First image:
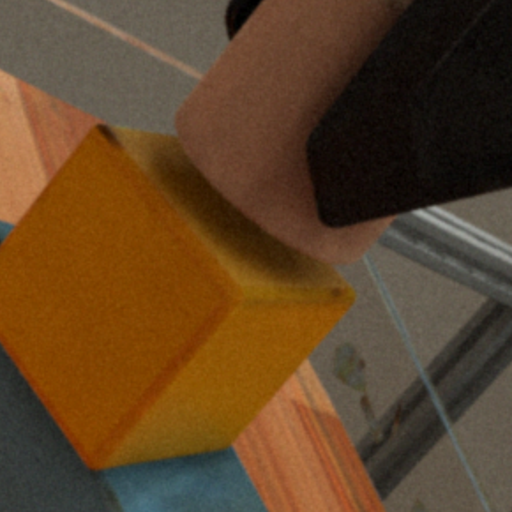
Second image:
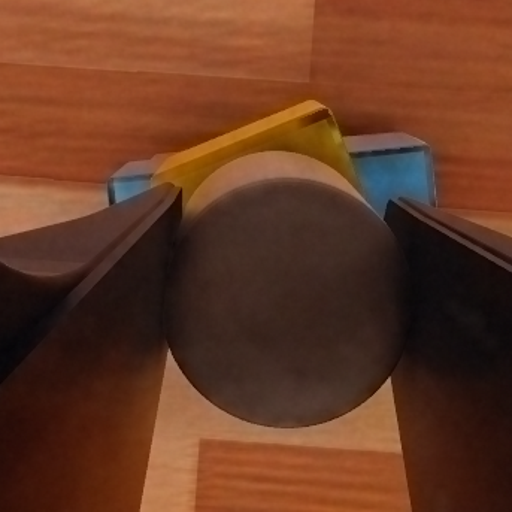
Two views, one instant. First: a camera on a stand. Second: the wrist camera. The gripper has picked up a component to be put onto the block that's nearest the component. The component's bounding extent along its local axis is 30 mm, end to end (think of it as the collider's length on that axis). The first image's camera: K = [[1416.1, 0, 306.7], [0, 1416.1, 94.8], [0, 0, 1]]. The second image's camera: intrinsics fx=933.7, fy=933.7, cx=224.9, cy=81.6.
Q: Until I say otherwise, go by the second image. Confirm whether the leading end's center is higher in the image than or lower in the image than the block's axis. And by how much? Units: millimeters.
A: 1.8 mm lower
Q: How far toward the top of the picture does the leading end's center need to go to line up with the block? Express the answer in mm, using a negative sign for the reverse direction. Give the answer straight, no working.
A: 1.8
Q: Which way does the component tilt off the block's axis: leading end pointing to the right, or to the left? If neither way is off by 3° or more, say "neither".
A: neither
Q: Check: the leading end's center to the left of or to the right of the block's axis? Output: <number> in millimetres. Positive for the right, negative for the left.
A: 0.0
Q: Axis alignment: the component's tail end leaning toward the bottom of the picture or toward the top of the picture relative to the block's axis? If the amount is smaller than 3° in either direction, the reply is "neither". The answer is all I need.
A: neither
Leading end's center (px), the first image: [266, 186]
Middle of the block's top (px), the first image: [233, 209]
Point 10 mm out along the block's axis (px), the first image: [282, 149]
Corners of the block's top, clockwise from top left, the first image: [93, 117], [227, 140], [364, 296], [240, 295]
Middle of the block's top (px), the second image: [274, 231]
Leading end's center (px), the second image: [275, 249]
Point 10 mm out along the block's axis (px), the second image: [276, 244]
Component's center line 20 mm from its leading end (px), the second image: [281, 282]
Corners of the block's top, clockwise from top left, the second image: [146, 179], [329, 104], [403, 283], [219, 357]
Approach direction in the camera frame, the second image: [0.02, -0.02, 1.00]
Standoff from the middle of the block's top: 4.7 mm
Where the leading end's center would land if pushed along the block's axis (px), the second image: [274, 243]
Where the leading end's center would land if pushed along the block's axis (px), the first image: [243, 214]
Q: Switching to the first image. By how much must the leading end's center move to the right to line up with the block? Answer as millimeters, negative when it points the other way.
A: -1.4
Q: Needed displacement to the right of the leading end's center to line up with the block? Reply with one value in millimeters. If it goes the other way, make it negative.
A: -1.4
